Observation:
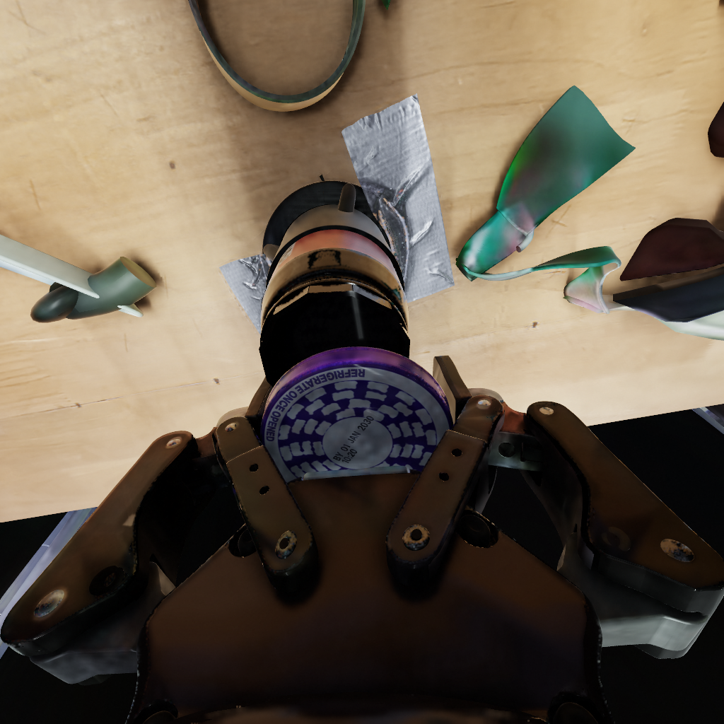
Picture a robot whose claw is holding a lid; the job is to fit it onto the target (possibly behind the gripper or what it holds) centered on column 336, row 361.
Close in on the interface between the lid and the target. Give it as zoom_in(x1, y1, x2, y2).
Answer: zoom_in(190, 230, 480, 520)
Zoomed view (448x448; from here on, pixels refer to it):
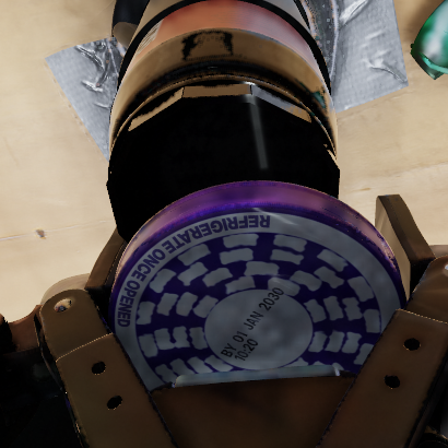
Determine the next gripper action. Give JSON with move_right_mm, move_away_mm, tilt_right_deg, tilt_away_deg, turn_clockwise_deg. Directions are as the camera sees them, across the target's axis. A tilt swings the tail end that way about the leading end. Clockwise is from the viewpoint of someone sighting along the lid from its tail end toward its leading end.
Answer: {"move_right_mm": -6.9, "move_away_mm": -14.3, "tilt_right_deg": 3, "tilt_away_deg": 5, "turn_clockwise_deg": 0}
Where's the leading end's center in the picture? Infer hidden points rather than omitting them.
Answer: (258, 307)
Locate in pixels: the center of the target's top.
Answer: (226, 203)
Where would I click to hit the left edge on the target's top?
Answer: (109, 208)
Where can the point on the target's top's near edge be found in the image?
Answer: (220, 93)
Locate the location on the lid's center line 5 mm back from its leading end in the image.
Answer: (258, 322)
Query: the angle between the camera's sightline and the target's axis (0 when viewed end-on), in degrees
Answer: 34°
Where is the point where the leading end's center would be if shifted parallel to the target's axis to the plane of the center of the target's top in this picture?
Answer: (254, 246)
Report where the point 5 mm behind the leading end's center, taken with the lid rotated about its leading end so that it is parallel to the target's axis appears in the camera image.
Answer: (259, 323)
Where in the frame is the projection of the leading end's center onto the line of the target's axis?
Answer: (226, 262)
